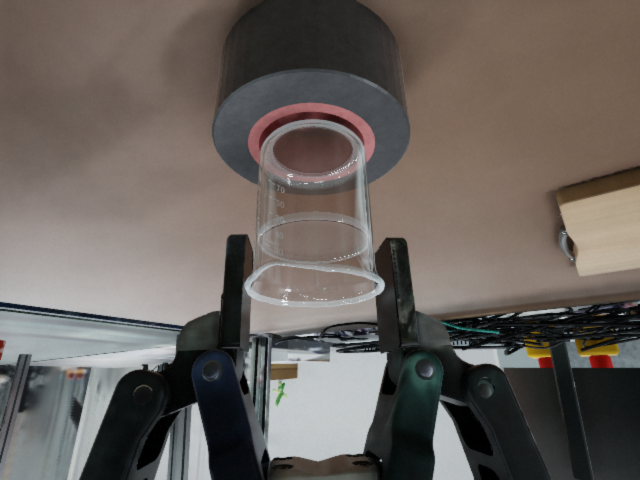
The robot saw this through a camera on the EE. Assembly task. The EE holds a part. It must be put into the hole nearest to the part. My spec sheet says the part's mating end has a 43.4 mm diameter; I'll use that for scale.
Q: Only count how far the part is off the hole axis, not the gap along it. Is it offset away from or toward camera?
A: Toward
